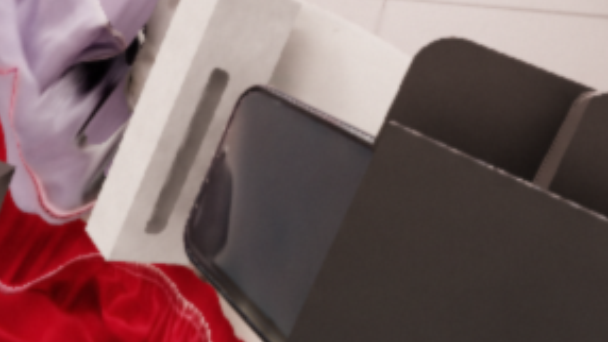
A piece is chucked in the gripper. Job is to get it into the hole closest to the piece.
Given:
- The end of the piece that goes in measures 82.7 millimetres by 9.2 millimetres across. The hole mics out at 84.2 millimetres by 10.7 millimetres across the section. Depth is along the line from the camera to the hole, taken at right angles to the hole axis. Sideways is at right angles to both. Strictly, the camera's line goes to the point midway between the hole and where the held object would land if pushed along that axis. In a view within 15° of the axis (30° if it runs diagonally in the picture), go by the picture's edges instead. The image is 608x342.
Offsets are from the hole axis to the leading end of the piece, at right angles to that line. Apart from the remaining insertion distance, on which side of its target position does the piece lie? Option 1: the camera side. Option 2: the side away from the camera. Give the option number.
2

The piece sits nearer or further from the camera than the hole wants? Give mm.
Further, 2.2 mm.

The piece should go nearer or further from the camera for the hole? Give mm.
Nearer, 2.2 mm.

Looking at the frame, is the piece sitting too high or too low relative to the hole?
Too high

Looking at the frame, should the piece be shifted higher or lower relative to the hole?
Lower

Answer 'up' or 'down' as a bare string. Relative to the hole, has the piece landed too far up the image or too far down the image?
up
